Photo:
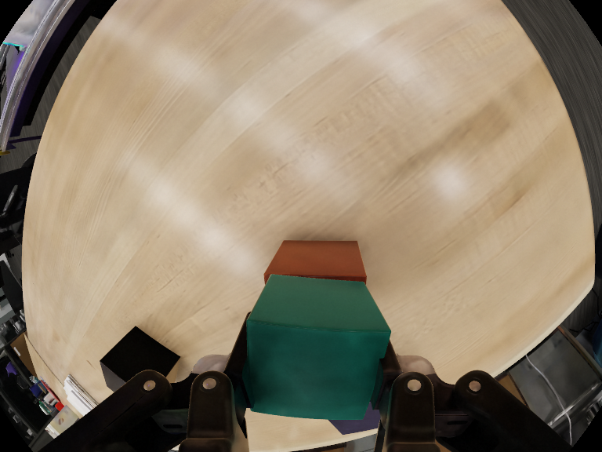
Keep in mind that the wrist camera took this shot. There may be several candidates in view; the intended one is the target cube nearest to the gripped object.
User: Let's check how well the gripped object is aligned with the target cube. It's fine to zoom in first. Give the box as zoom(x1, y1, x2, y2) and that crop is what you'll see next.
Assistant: zoom(210, 242, 420, 452)
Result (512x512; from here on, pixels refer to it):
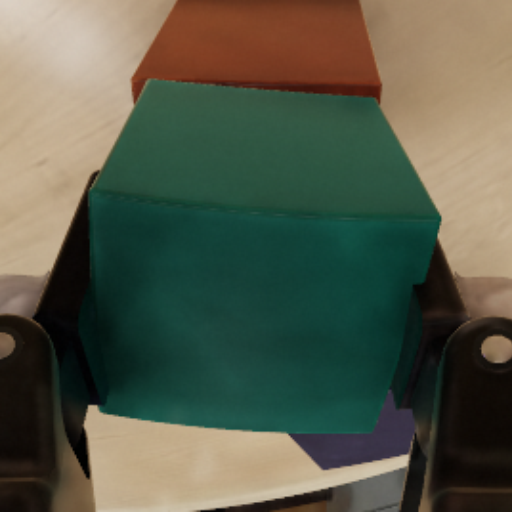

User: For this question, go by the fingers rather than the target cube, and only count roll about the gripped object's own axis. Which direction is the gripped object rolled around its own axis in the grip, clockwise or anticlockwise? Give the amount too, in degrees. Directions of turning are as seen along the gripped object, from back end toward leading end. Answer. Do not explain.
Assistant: 6° clockwise

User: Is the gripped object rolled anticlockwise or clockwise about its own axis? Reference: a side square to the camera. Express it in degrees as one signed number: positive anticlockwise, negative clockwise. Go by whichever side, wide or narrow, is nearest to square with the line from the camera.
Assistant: -4

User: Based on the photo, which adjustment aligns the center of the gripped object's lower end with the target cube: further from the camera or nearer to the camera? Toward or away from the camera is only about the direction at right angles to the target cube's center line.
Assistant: Further

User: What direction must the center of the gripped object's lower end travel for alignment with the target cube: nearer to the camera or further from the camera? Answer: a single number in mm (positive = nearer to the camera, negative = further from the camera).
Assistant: -2.6

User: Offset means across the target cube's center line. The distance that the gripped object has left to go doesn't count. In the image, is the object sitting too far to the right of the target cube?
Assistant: No

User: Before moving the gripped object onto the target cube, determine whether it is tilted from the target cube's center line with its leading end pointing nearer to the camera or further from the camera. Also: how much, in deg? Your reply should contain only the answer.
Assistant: 9° further

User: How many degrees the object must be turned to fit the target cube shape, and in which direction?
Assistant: 6° counterclockwise

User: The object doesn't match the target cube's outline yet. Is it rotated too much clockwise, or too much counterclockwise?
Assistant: It's rotated too much clockwise.

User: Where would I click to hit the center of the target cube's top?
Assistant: (255, 184)

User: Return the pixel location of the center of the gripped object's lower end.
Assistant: (252, 189)

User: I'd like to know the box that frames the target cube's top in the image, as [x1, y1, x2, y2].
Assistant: [128, 77, 383, 267]

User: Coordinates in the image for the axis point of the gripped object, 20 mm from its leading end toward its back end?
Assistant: (250, 244)

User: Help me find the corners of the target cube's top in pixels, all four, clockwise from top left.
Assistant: (128, 77), (383, 81), (363, 267), (152, 258)

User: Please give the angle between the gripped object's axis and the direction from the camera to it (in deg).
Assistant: 29

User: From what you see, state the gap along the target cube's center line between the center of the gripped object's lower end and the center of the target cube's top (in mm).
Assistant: 5.1

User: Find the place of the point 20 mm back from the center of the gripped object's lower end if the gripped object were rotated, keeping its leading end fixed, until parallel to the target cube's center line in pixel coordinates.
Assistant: (242, 257)

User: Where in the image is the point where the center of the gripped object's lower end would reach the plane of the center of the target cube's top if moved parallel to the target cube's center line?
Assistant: (254, 174)
